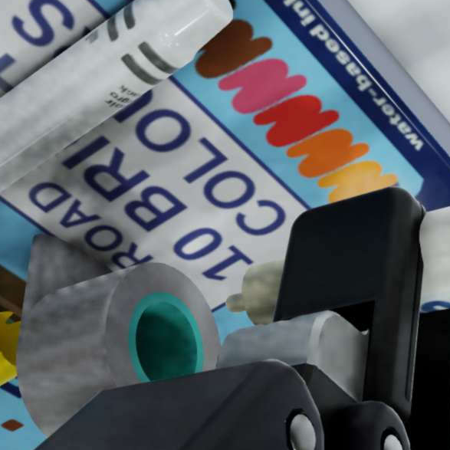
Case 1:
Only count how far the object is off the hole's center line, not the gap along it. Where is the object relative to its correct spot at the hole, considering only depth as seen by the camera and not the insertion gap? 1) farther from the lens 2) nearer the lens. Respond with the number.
2

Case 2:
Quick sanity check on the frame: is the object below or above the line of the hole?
Above

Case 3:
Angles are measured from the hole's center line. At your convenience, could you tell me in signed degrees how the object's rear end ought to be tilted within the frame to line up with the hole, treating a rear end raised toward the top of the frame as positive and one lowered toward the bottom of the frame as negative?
+2°
